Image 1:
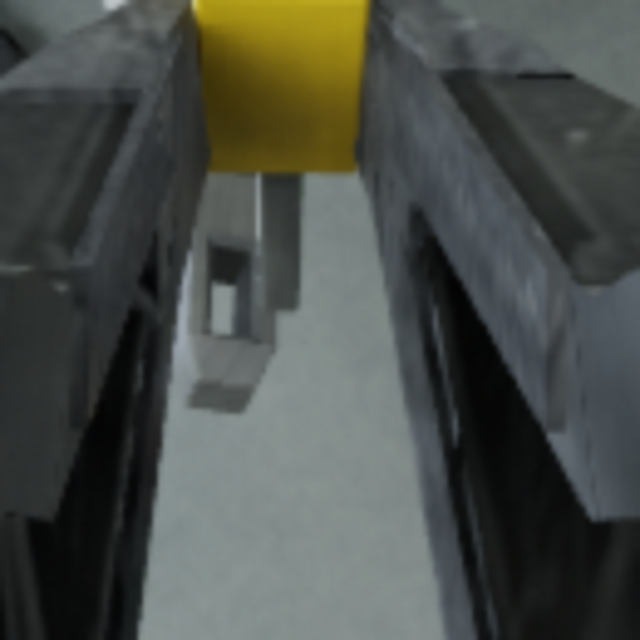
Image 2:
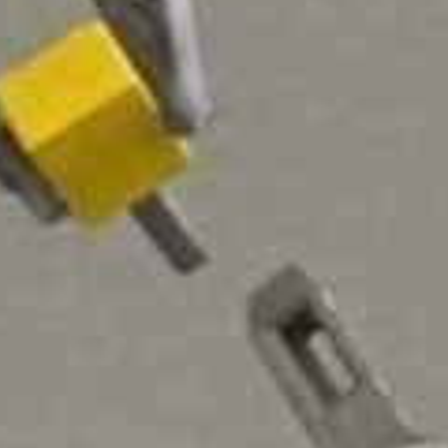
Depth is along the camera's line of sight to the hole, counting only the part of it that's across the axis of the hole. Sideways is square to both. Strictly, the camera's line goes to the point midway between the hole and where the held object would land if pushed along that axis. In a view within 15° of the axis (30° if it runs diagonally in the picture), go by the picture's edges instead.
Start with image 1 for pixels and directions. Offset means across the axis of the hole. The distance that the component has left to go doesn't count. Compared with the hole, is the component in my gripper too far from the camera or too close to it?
It's too close to the camera.

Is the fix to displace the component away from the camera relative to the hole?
Yes

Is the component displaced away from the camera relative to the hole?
No

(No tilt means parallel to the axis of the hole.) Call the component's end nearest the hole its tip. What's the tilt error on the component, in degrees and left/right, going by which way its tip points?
14° right

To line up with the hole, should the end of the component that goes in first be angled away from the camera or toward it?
toward

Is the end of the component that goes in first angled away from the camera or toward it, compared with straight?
away
